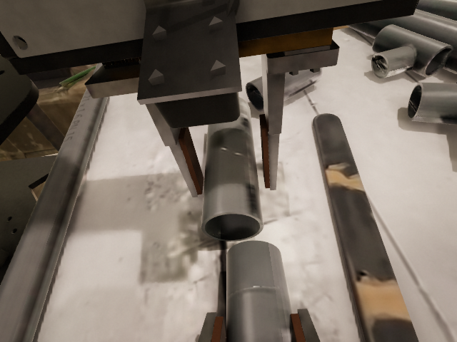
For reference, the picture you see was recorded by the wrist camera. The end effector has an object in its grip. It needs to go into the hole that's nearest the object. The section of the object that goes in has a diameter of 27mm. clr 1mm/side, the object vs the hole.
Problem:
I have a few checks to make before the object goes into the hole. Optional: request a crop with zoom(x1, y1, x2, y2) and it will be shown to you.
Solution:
zoom(160, 150, 350, 340)
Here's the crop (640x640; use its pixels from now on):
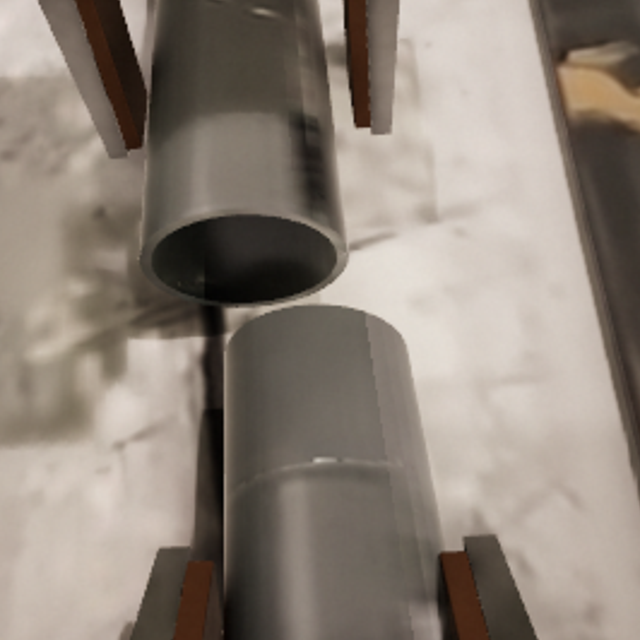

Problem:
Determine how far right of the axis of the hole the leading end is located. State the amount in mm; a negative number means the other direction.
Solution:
10.2

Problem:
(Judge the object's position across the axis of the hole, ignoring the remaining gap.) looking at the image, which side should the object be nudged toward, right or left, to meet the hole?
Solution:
left

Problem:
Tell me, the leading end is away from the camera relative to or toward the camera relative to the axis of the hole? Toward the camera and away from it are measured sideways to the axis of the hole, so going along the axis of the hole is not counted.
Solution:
away

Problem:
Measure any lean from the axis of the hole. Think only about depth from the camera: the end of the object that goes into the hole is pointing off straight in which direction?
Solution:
Away from the camera

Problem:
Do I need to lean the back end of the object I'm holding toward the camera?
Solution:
No.

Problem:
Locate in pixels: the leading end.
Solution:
(316, 358)

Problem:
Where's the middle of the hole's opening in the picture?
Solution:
(243, 260)

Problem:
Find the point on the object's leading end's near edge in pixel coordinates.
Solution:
(316, 303)

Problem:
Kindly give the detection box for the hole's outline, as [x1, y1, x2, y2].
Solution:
[151, 212, 337, 300]

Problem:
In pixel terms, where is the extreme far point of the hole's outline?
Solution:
(248, 300)

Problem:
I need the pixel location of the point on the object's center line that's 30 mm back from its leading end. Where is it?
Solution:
(329, 585)

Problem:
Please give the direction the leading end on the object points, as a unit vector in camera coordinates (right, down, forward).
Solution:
[0.03, -0.63, 0.78]

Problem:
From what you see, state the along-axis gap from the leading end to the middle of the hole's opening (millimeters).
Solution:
15.5 mm

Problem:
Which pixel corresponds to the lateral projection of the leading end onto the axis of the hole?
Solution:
(246, 356)

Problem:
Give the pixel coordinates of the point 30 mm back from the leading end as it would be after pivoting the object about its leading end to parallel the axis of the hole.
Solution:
(335, 598)

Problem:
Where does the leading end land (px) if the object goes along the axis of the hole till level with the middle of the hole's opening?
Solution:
(308, 262)

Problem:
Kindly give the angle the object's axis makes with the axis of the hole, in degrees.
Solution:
11°
